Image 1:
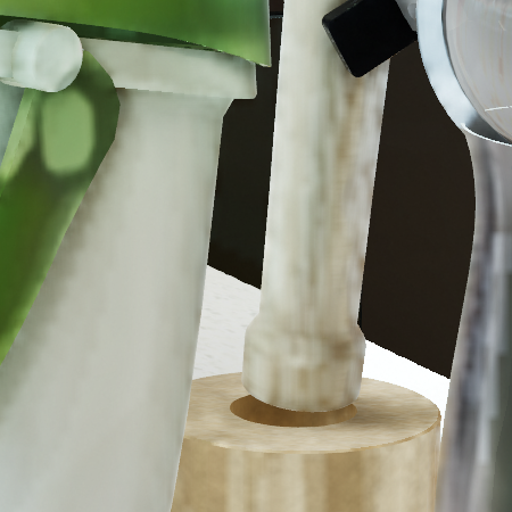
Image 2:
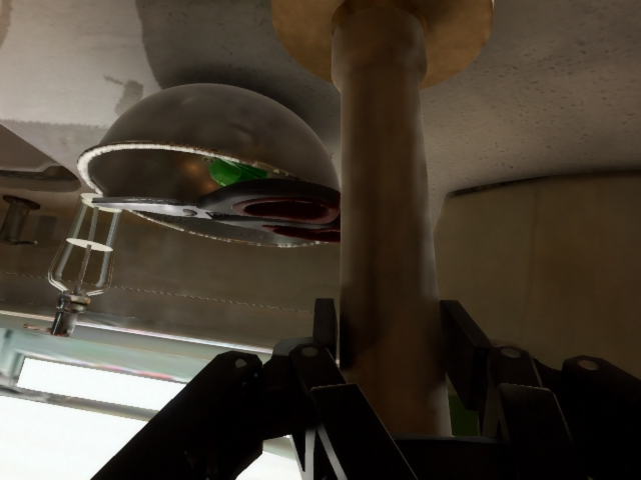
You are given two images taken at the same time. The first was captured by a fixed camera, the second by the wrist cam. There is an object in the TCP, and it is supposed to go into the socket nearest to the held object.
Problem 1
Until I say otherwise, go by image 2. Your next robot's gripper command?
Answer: Tilt the object's back end 8 degrees to the left, pivoting on its leading end. Move the object 2 mm further from the camera. Then guide it straight in.
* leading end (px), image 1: (300, 389)
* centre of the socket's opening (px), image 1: (293, 408)
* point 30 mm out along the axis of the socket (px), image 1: (295, 320)
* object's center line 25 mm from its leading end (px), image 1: (307, 319)
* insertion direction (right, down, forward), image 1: [-0.02, 0.97, 0.25]
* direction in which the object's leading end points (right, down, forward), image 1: [-0.09, 0.93, 0.37]
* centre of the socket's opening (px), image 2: (377, 30)
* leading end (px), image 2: (377, 39)
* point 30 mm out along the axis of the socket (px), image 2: (370, 87)
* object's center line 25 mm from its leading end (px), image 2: (379, 87)
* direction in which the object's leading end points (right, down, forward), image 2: [0.00, -0.95, 0.30]
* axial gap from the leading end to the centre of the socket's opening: 7 mm
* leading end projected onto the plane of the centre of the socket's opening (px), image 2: (378, 26)
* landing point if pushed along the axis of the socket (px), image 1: (299, 408)

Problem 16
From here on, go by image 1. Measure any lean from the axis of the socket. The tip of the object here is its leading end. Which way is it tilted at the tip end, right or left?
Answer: left

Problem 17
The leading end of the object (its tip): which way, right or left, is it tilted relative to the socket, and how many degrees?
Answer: Left, 4°
